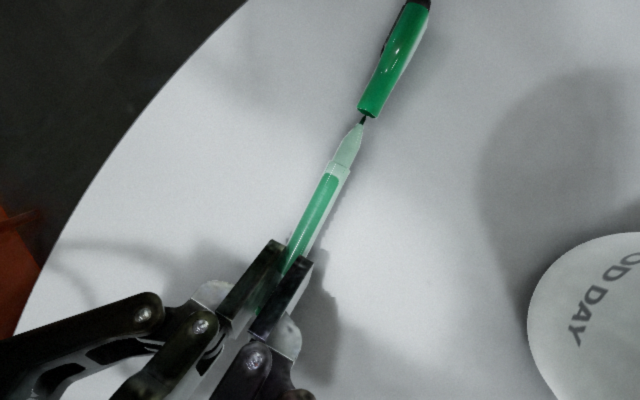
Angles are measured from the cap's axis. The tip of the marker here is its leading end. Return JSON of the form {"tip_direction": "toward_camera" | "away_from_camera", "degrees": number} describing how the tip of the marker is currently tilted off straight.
{"tip_direction": "away_from_camera", "degrees": 3}
